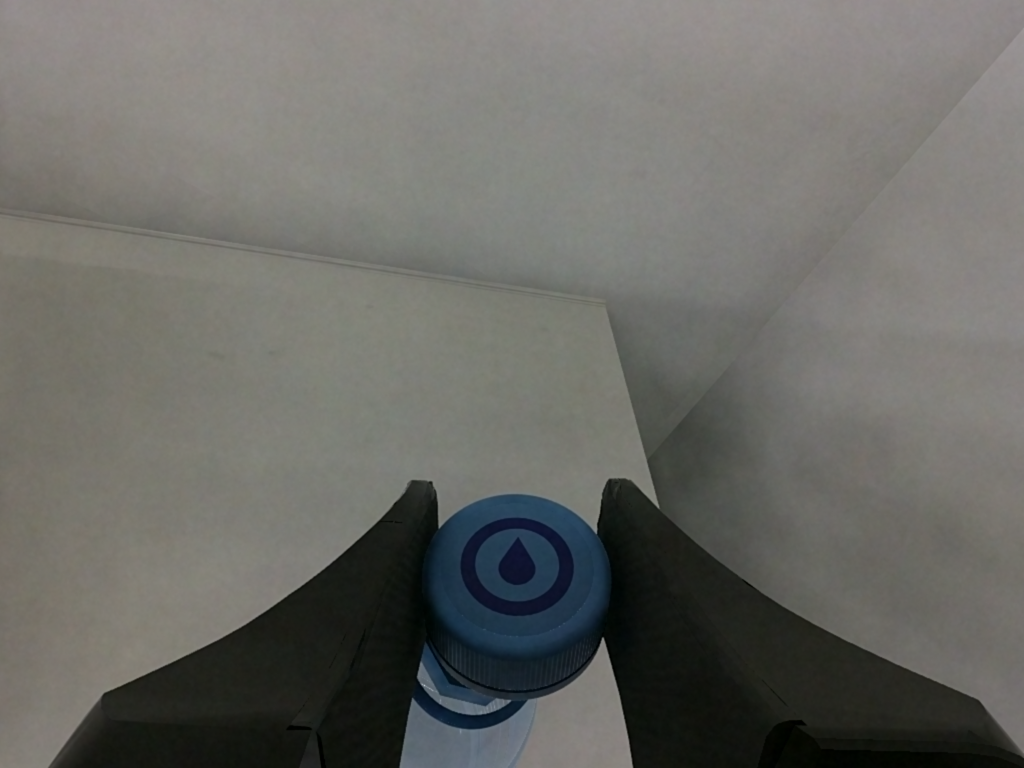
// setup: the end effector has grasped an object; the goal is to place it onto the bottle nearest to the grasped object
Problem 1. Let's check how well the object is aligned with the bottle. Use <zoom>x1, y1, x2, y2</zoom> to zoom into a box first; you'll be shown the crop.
<zoom>380, 448, 700, 768</zoom>
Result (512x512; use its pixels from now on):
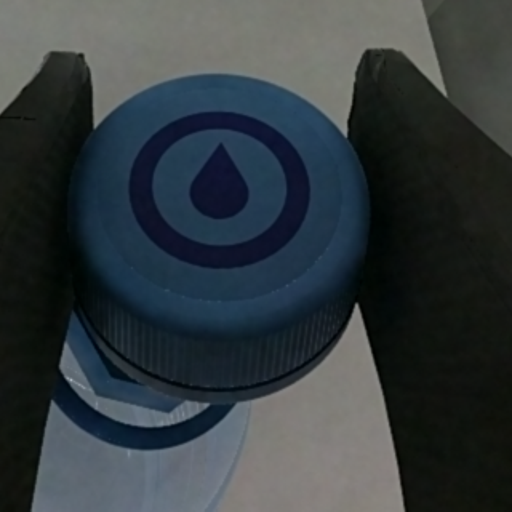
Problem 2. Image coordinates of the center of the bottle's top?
(167, 288)
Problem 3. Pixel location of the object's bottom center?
(215, 255)
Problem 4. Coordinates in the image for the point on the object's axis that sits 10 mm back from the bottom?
(218, 203)
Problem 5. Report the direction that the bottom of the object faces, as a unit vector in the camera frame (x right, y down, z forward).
[-0.02, 0.77, 0.63]
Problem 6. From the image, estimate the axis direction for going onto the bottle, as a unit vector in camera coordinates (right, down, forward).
[-0.28, 0.61, 0.74]
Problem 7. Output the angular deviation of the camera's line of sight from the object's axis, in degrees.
30°
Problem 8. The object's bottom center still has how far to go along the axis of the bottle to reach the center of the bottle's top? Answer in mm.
22.9 mm
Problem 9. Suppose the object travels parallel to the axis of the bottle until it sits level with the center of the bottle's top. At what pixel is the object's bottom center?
(164, 314)
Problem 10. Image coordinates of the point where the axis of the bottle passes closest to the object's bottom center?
(217, 225)
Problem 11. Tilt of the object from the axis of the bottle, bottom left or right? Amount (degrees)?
right, 14°
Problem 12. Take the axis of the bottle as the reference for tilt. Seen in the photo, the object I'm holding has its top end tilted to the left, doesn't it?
Yes
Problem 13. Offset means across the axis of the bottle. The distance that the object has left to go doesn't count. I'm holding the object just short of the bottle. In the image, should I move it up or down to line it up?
up
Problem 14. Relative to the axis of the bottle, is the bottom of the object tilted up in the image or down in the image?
down
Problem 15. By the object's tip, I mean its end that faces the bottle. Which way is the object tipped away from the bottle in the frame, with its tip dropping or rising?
dropping
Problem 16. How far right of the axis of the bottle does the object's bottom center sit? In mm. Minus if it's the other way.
-0.2
